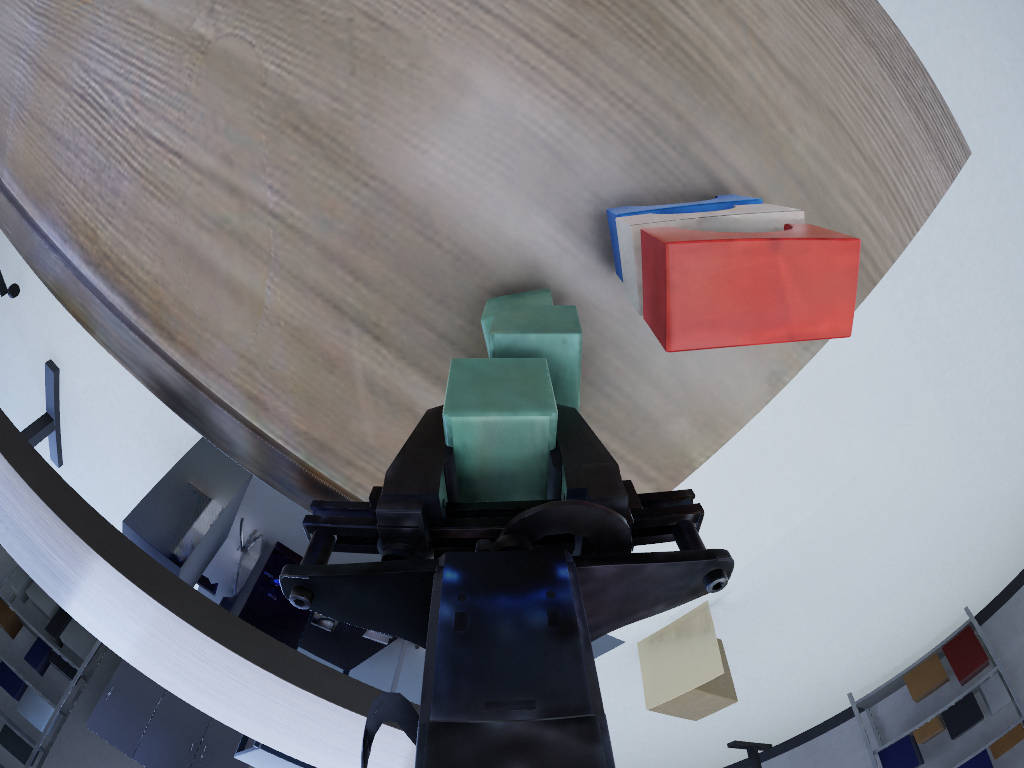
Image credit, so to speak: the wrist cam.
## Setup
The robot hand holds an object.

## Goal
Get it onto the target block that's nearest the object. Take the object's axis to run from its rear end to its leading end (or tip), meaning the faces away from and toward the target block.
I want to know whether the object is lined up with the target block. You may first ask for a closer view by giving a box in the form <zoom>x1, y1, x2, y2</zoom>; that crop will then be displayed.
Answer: <zoom>330, 260, 600, 530</zoom>
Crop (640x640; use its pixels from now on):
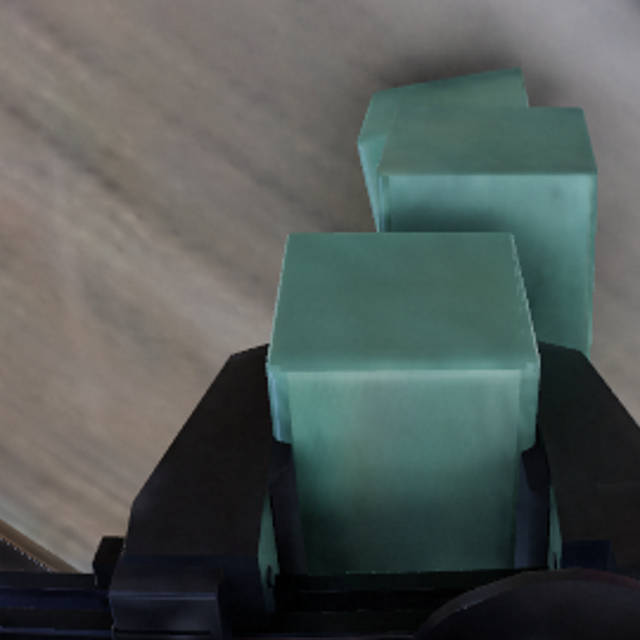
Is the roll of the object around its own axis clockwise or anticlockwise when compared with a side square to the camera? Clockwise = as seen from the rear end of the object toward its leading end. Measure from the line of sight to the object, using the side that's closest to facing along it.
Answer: Clockwise
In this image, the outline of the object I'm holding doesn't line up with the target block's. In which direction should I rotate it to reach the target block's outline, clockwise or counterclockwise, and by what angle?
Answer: Counterclockwise, 2°.
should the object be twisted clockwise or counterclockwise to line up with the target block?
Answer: counterclockwise
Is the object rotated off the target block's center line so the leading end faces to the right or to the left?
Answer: Left
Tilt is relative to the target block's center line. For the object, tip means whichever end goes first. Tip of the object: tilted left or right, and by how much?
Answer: Left by 7°
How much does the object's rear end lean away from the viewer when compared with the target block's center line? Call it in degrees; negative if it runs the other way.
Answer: 4
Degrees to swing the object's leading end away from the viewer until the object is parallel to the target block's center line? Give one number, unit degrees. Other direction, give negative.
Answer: 4
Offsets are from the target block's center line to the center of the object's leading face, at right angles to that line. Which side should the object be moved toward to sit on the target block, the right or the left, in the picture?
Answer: right
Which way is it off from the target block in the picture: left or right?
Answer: Left
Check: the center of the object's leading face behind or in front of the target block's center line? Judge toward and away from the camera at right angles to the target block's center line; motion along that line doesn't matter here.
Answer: Behind
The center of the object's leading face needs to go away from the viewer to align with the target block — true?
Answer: No
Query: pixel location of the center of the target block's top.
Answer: (486, 368)
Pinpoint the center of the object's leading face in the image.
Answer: (403, 418)
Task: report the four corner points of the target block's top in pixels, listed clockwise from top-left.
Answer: (375, 174), (598, 174), (578, 529), (392, 527)
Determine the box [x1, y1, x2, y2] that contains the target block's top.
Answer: [375, 174, 598, 529]
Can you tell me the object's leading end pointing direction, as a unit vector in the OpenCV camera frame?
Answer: [-0.06, -0.52, 0.85]
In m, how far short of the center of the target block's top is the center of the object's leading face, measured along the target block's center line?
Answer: 0.007 m
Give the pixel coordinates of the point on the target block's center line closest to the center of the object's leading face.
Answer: (485, 393)
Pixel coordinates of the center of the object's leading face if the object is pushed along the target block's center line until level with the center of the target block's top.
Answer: (406, 393)
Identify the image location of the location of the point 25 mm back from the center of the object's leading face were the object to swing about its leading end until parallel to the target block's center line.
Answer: (386, 530)
